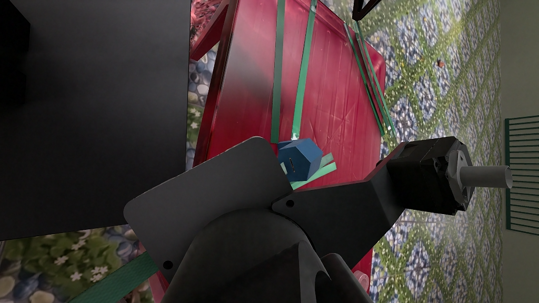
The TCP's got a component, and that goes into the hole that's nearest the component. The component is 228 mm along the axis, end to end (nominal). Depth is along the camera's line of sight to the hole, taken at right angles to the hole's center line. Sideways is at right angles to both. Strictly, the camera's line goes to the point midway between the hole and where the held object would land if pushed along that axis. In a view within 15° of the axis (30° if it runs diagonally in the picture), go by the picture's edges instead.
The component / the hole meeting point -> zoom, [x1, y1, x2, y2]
[240, 100, 340, 200]
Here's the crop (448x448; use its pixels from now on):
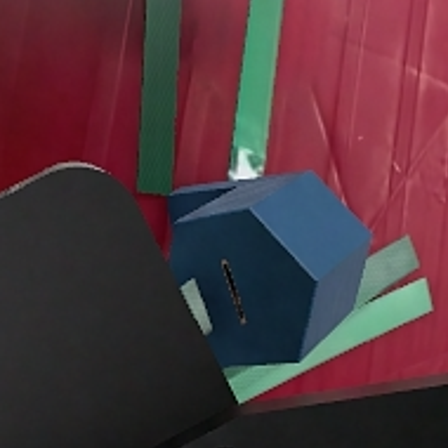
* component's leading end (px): (203, 303)
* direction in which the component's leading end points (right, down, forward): [0.59, -0.30, 0.75]
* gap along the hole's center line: 11 mm
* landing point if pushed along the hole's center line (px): (222, 290)
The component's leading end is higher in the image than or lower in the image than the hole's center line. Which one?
higher
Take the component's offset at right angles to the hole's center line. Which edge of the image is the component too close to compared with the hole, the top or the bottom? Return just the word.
top
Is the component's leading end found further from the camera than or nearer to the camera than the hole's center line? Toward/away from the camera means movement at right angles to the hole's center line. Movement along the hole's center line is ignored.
further
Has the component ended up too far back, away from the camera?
Yes
